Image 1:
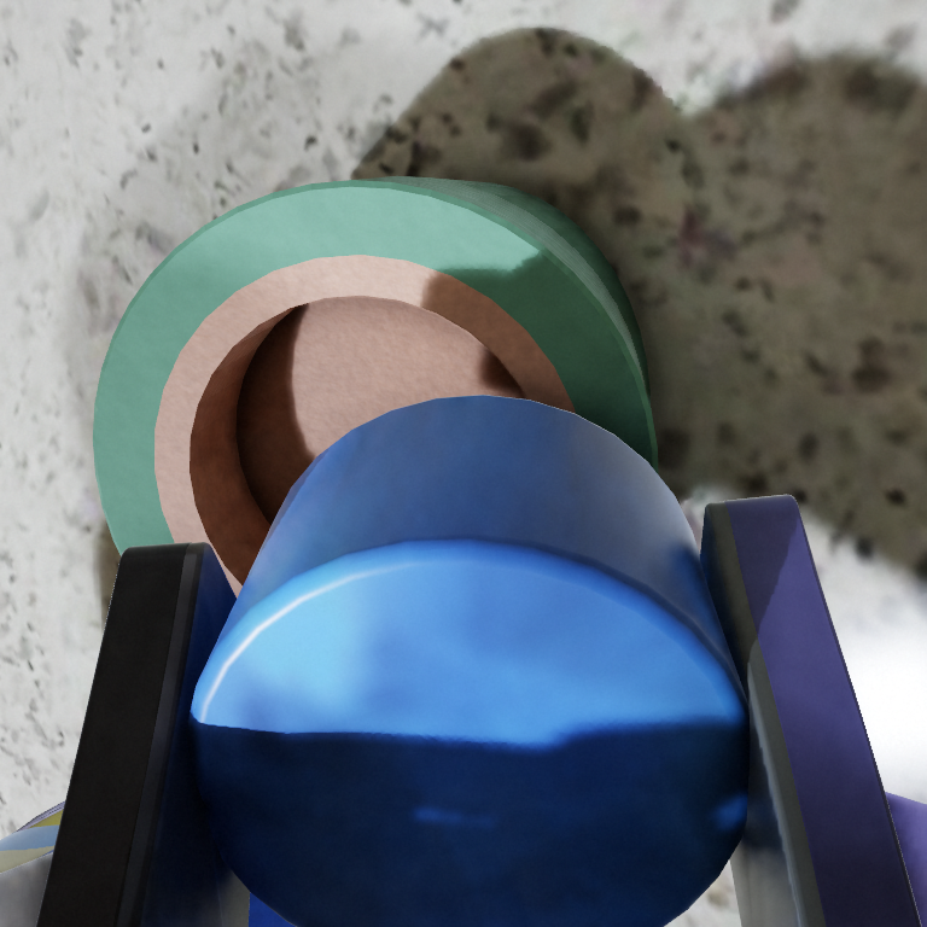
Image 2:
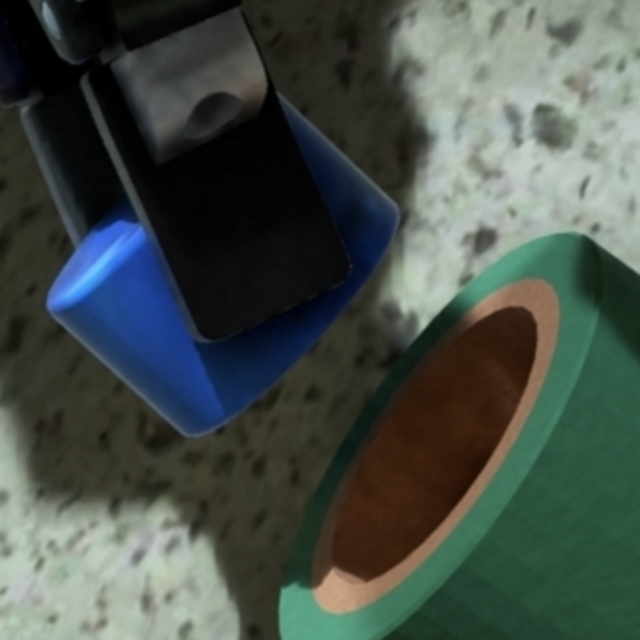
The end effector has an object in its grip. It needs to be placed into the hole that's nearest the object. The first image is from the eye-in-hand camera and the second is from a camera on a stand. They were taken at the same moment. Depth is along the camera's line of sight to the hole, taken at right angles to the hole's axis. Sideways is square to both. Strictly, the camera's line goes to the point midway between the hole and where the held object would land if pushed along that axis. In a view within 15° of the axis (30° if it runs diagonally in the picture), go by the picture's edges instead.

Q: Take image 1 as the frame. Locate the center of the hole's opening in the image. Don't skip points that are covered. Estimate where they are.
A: (365, 480)
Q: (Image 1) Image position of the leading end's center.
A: (481, 590)
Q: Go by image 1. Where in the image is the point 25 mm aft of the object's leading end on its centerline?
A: (470, 779)
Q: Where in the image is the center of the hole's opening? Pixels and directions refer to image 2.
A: (432, 444)
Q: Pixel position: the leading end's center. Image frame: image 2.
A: (295, 324)
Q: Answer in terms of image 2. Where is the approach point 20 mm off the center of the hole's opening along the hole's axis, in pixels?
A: (312, 361)
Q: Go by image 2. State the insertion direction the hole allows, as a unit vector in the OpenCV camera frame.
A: [0.79, 0.53, 0.31]
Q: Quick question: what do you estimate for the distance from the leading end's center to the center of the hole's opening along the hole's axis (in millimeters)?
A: 20.0 mm
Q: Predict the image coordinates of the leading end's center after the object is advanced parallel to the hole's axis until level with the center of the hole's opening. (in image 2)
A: (412, 405)
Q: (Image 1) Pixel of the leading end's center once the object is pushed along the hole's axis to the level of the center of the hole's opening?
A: (499, 518)
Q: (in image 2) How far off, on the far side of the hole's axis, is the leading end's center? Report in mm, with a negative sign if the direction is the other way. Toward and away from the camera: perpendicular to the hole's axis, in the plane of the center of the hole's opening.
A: 16.0
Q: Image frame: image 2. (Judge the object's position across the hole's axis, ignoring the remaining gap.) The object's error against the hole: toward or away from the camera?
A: Away
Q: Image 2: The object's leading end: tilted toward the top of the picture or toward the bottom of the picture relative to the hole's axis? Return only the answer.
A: Down
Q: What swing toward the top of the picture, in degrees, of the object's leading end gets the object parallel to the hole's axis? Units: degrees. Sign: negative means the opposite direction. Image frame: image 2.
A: 8
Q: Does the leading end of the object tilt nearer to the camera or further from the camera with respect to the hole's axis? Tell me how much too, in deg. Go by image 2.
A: Nearer, 5°
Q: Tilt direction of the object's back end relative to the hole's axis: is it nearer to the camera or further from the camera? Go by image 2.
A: Further
